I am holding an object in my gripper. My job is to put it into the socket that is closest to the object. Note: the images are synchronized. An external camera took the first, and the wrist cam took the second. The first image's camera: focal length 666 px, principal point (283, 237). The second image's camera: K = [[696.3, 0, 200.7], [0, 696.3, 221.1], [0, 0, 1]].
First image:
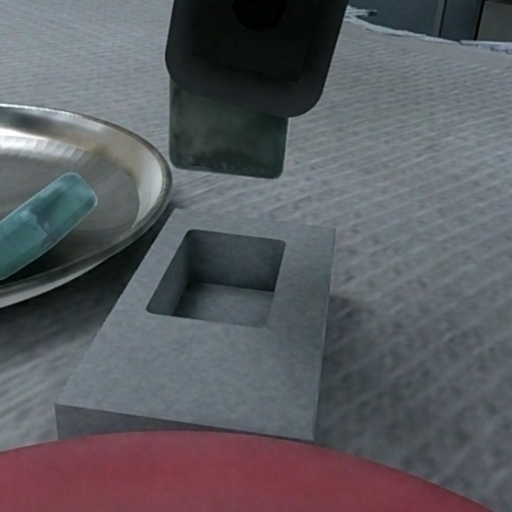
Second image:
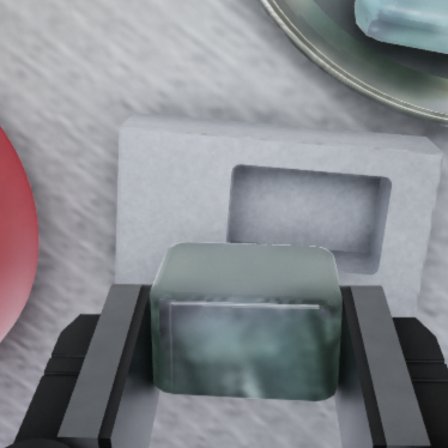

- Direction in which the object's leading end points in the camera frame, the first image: [-0.09, 0.88, 0.47]
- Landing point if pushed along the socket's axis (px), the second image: (253, 230)
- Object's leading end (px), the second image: (249, 286)

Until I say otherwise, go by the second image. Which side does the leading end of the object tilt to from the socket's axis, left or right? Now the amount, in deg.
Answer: 0°
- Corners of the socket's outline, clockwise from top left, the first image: (188, 228), (286, 240), (265, 328), (143, 312)
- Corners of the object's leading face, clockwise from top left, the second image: (174, 238), (327, 243), (322, 332), (175, 325)
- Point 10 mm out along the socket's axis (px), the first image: (224, 232)

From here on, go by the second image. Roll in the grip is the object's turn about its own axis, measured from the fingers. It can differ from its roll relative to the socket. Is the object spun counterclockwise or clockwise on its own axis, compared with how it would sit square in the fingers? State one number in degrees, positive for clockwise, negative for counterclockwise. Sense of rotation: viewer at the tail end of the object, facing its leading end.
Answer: +1
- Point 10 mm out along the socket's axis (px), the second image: (308, 234)

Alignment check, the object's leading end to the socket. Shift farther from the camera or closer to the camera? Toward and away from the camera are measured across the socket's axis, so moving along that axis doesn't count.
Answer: Closer

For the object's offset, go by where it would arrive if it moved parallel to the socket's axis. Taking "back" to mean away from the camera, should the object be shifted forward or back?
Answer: forward
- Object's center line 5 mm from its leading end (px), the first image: (236, 121)

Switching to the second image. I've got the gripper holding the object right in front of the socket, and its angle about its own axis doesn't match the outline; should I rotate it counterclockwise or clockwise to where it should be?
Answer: Rotate it 4° clockwise.

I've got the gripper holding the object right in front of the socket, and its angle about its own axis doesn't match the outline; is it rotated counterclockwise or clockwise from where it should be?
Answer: It's rotated 4° counterclockwise from where it should be.
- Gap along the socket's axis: 33.7 mm
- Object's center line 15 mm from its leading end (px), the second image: (246, 322)
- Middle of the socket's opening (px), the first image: (222, 272)
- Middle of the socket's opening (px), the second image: (306, 220)
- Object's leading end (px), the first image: (235, 148)
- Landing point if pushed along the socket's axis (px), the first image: (228, 305)
